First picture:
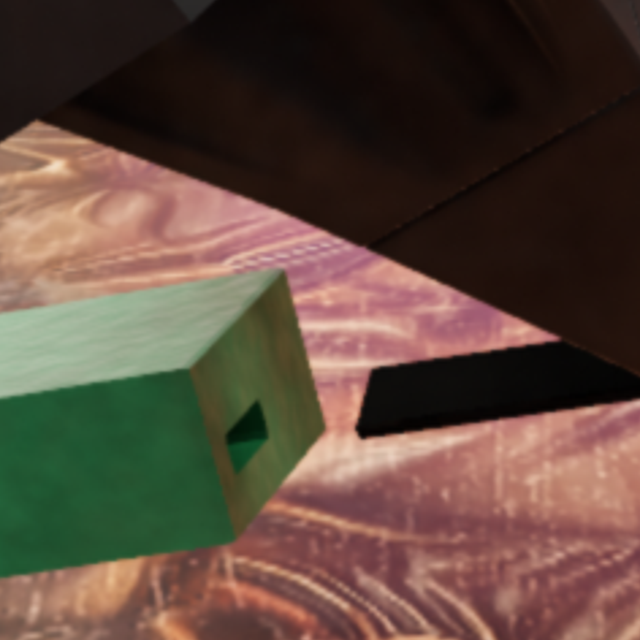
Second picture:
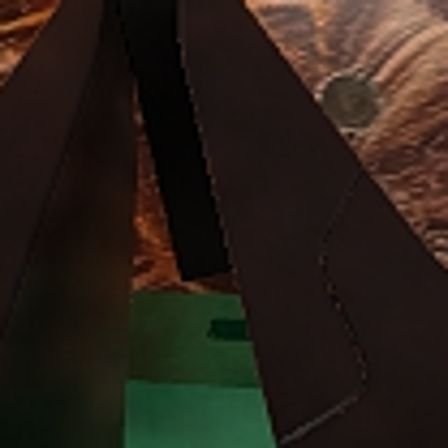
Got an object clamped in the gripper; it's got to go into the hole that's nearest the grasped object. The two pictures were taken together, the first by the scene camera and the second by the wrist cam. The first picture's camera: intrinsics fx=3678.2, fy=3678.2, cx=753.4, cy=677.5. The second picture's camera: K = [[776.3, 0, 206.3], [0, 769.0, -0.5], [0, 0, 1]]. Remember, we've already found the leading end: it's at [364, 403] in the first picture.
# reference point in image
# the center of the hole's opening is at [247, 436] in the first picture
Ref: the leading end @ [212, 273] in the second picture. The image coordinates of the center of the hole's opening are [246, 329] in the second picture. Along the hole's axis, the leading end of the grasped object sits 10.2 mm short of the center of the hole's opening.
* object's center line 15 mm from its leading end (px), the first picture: [530, 379]
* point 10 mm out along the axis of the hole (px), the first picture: [356, 419]
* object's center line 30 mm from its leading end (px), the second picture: [170, 71]
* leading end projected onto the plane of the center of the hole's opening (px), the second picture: [227, 332]
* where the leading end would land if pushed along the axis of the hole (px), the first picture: [253, 421]
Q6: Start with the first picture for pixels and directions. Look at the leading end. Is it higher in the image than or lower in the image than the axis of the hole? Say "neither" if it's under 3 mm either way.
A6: neither
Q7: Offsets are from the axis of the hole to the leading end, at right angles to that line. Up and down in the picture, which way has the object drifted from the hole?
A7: Up
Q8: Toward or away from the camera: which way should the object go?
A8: Toward the camera
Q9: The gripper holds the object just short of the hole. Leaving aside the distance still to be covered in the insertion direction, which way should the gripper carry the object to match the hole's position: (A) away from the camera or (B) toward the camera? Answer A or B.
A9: B
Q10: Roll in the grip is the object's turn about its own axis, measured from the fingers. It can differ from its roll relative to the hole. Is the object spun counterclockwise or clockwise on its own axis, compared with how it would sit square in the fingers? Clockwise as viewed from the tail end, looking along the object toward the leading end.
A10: counterclockwise
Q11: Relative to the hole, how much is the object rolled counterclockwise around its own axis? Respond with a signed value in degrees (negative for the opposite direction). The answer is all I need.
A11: 21
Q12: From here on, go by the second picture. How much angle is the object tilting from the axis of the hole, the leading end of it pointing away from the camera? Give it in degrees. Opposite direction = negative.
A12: 0
